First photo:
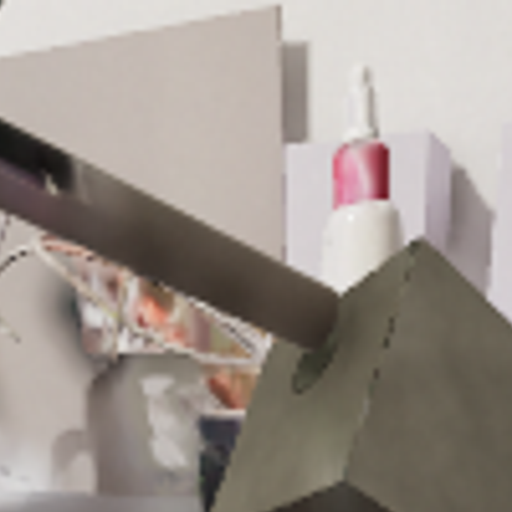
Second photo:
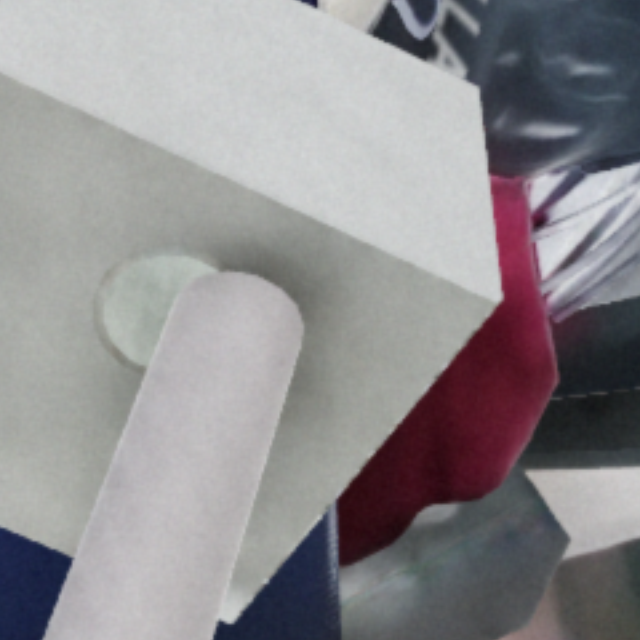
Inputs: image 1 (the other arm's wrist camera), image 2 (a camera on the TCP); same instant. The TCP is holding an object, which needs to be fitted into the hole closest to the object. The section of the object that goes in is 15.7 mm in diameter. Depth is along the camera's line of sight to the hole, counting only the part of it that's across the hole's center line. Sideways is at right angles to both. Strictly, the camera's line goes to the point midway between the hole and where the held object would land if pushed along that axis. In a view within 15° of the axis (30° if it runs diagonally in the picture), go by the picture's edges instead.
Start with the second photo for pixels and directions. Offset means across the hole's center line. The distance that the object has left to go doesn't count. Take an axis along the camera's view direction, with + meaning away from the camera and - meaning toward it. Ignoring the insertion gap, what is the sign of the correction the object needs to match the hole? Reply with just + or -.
+

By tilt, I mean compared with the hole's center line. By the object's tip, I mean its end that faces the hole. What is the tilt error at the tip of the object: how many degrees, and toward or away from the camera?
9° toward the camera

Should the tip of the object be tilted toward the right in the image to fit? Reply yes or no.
no

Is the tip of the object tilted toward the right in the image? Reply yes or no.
yes

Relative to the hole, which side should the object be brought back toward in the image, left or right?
Left

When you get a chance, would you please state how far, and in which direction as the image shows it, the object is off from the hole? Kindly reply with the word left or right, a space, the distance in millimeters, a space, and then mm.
right 7.9 mm

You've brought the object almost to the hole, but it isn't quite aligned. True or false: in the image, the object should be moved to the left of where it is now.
True
